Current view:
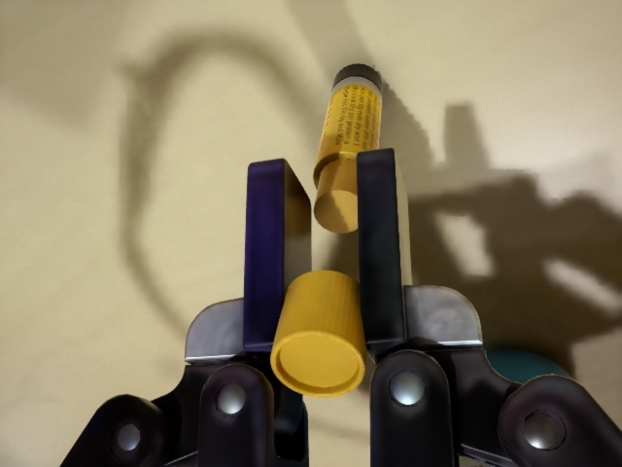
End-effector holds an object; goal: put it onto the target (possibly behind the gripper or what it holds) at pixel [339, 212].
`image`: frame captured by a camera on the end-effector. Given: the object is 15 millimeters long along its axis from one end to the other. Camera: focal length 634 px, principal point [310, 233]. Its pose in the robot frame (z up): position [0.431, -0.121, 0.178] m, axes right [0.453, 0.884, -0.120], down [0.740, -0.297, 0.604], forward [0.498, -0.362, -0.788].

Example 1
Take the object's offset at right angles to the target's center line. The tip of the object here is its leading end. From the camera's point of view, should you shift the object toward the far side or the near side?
The far side

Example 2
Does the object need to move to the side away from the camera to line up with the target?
Yes

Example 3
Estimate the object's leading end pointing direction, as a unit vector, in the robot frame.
[0.02, 0.00, -1.00]

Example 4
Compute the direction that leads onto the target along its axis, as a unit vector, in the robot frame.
[0.00, 0.00, -1.00]

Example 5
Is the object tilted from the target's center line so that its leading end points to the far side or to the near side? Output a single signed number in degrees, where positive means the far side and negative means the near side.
1

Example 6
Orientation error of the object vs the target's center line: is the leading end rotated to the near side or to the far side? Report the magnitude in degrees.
Far side, 1°

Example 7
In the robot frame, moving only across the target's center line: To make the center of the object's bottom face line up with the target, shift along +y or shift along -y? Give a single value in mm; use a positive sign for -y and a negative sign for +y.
1
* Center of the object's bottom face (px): [327, 302]
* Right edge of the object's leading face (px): [370, 308]
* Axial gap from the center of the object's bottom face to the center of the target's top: 31 mm
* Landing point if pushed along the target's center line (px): [342, 203]
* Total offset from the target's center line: 2 mm
